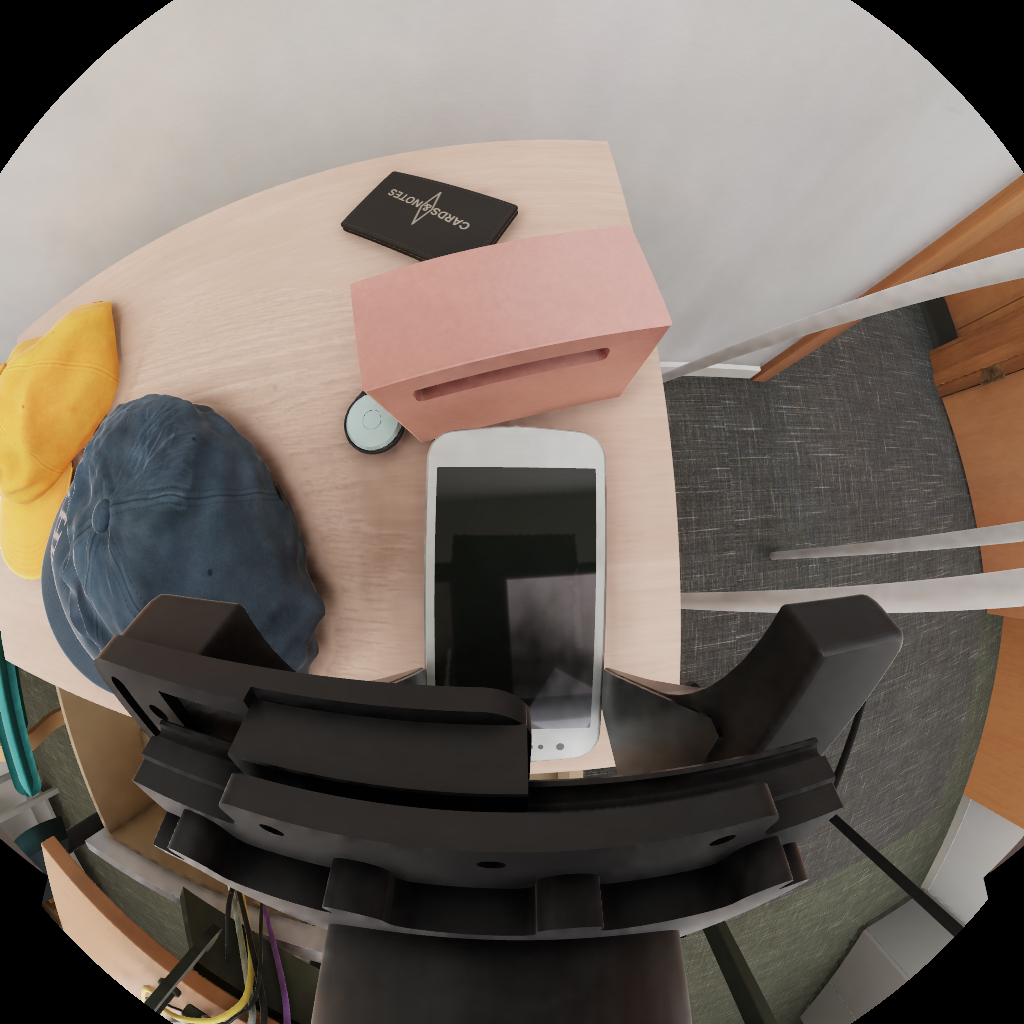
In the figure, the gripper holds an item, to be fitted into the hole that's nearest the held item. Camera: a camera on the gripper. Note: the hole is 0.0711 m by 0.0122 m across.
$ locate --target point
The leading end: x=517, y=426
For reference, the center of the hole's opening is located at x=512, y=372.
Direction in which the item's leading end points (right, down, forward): [0.01, -1.00, 0.09]
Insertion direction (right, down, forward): [-0.23, -0.97, 0.05]
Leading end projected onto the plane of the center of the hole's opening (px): x=507, y=389
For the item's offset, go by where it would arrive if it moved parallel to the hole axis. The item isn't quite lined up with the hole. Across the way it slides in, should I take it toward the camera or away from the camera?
toward
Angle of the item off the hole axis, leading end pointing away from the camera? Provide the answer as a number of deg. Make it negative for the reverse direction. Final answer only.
+3
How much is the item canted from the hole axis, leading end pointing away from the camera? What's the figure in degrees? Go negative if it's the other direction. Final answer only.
+3
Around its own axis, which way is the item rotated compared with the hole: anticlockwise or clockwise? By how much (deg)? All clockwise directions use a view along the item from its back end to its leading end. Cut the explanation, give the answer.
Clockwise, 1°
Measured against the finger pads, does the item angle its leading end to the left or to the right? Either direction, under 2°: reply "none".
none
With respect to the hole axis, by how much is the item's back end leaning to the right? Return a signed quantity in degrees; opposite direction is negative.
-14
